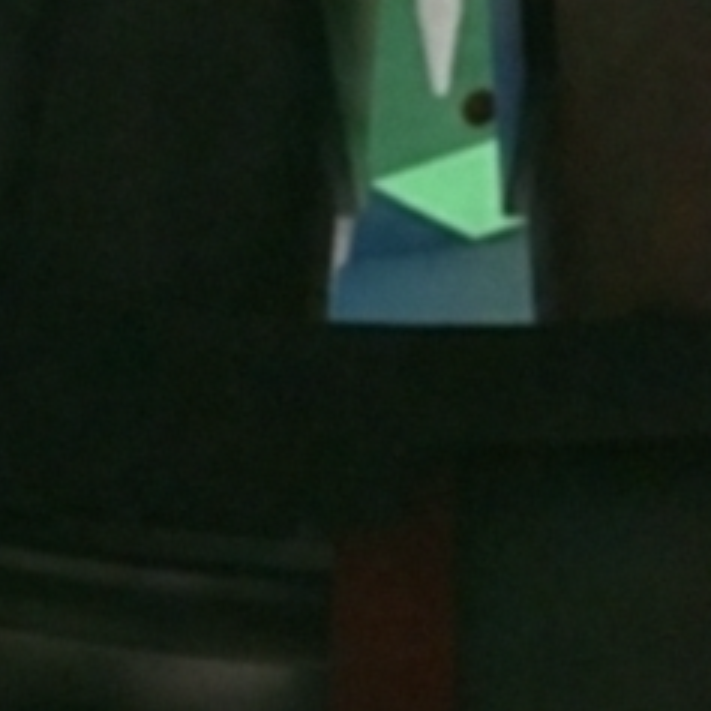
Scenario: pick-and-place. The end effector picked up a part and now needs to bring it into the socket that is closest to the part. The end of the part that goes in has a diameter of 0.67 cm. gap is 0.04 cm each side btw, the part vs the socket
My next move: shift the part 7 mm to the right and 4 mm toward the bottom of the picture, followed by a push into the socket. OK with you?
No. Swing the part's back end 24° to the left, pivoting on its leading end. Then make that move, and slide it straight in.

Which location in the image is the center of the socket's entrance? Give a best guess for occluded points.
(480, 107)

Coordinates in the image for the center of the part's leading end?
(440, 88)

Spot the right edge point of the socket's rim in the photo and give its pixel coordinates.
(498, 105)

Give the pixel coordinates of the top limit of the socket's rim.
(480, 90)

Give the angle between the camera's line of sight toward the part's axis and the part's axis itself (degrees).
19°

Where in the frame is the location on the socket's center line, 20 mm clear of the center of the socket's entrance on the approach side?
(437, 76)

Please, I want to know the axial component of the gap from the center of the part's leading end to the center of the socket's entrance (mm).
2 mm

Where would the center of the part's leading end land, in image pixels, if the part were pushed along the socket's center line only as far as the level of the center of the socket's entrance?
(445, 92)
